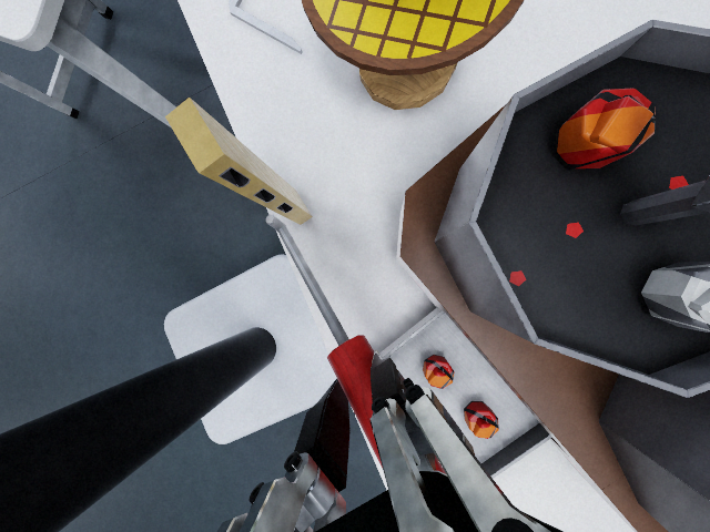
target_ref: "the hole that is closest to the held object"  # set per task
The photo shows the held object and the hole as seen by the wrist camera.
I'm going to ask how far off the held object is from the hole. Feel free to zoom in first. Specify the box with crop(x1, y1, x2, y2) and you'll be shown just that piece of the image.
crop(210, 150, 370, 310)
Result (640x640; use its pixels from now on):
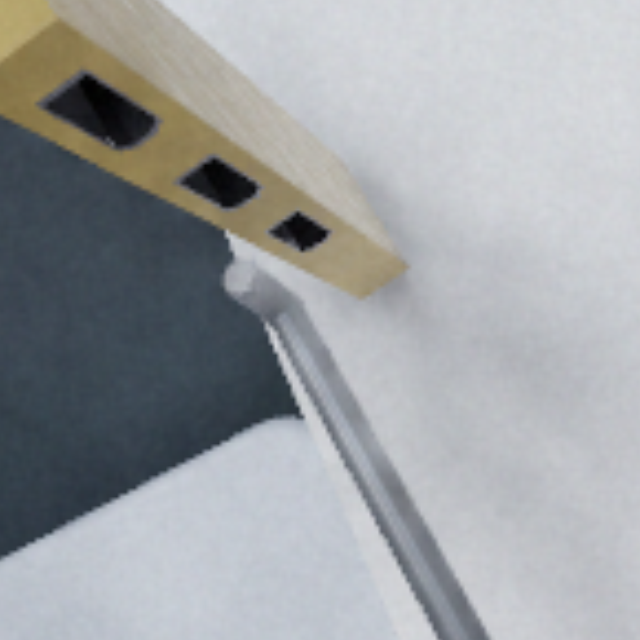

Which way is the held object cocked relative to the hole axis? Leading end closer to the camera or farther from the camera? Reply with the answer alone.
farther

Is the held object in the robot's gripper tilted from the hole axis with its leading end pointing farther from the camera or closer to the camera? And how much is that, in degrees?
18° farther

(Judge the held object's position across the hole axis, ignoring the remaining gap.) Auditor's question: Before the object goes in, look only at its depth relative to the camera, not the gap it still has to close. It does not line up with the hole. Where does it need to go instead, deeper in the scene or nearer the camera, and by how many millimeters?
Nearer the camera, 9 mm

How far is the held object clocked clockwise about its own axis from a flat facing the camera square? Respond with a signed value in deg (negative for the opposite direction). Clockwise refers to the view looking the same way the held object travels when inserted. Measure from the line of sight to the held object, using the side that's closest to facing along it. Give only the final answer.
-18

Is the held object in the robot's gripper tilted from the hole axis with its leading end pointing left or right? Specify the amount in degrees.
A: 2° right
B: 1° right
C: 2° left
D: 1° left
A

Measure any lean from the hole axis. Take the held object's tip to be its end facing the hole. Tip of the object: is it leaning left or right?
Right.

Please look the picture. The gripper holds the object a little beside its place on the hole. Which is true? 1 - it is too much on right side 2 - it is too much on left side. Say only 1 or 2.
2

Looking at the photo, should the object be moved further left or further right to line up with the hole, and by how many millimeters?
Further right, 3 mm

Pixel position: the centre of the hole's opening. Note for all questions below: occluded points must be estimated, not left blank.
[223, 185]

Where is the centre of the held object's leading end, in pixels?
[260, 283]

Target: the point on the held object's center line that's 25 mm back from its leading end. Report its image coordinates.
[313, 381]

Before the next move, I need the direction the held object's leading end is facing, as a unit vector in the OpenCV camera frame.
[-0.51, -0.77, 0.39]

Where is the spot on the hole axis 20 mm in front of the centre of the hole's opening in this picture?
[279, 276]

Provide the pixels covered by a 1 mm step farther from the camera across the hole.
2.9

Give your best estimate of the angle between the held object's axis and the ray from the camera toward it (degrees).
49

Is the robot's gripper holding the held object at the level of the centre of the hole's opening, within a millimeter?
no

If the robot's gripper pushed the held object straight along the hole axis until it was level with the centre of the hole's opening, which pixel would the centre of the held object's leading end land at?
[218, 215]

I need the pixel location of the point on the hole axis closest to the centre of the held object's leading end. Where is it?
[267, 257]

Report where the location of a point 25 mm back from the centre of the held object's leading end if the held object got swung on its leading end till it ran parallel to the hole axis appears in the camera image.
[328, 394]

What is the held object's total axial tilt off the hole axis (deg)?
18
